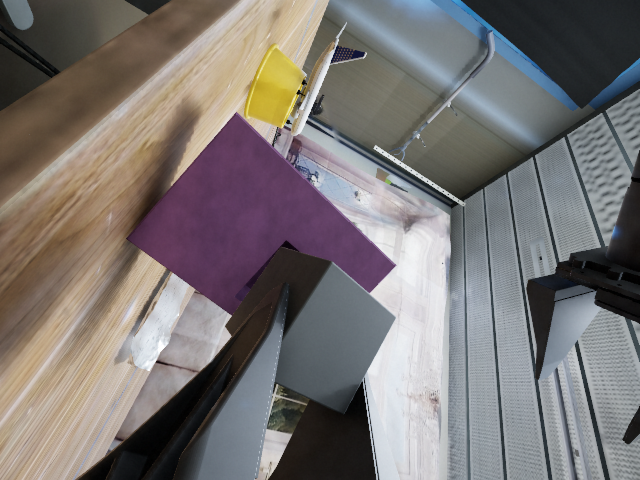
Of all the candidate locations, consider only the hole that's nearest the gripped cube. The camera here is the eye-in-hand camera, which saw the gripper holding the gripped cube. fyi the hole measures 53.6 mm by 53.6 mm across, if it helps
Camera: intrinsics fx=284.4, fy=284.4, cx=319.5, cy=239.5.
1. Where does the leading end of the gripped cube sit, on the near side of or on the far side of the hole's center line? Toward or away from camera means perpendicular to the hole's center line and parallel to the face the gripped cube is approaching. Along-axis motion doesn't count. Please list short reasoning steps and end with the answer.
Leading end at (287, 306), hole at (289, 291)
Gap along the axis ≈ 33.4 mm
Pushed straight in, it lands at (285, 285)
Its miss has a component of 6.5 px to the near side
Scale that way ≈ 1.32 px/mm
Offset = 6.5 / 1.32 = 4.9 mm
Answer: Near side
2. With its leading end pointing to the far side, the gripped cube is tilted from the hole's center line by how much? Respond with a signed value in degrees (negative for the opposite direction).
4
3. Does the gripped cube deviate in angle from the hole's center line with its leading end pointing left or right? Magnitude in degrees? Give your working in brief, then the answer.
Leading end at (287, 306)
50 mm back along its center line: (335, 340)
If it were straight, that would be at (290, 359)
The difference has a component of 46.8 px right
At about 2.31 px/mm, that's 46.8 / 2.31 = 20.3 mm
Its back end leans asin(20.3 / 50) = 24° that way, so its leading end points left
Answer: 24° left
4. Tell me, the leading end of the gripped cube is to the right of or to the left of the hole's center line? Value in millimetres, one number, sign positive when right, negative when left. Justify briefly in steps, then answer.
Leading end at (287, 306), hole at (289, 291)
Gap along the axis ≈ 33.4 mm
Pushed straight in, it lands at (285, 285)
Its miss has a component of 3.0 px left
Scale that way ≈ 1.43 px/mm
Offset = 3.0 / 1.43 = 2.1 mm
Answer: -2.1
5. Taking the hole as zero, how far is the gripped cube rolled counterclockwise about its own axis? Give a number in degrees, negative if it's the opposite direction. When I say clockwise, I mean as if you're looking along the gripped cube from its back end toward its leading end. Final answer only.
2
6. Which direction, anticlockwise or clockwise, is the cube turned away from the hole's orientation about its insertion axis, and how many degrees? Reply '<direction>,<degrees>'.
anticlockwise,2
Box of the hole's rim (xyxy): [234, 239, 341, 339]
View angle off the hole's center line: 23°
